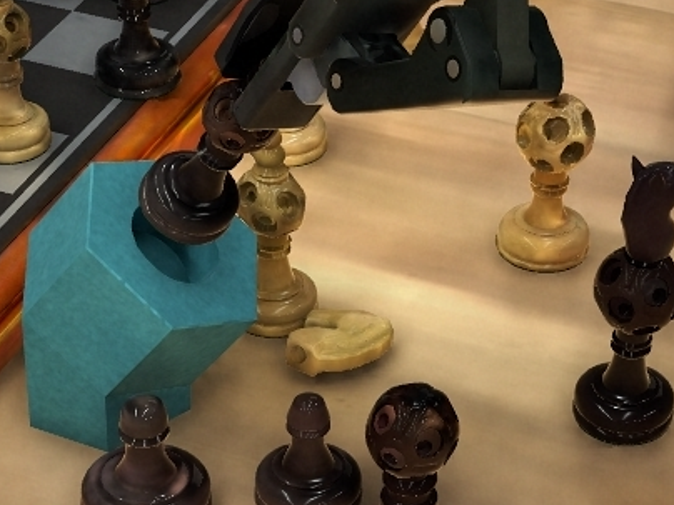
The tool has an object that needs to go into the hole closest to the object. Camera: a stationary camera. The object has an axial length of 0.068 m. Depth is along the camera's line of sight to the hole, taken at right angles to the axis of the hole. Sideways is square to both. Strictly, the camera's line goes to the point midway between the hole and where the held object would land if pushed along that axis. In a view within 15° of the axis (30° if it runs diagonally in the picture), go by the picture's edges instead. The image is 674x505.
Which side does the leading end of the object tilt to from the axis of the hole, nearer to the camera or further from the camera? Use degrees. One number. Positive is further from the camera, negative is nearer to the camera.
10
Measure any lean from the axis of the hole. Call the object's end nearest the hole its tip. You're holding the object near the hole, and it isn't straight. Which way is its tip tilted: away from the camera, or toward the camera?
away
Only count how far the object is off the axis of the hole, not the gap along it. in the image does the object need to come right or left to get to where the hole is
right
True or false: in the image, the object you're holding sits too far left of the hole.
True
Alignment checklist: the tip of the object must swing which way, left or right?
left
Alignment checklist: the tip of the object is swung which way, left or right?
right
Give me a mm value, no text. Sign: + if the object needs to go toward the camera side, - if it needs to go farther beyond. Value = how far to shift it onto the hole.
-4.4
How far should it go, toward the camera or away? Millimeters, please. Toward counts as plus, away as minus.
-4.4 mm
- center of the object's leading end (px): (184, 204)
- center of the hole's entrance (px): (175, 240)
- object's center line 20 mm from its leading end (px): (209, 164)
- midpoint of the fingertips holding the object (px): (259, 94)
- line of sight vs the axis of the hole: 50 degrees
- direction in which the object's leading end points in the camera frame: [-0.40, 0.56, 0.73]
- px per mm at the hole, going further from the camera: 2.2
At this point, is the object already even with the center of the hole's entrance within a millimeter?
no
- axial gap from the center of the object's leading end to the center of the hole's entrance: 15.3 mm
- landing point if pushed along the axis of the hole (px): (155, 235)
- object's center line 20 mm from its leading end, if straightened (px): (222, 163)
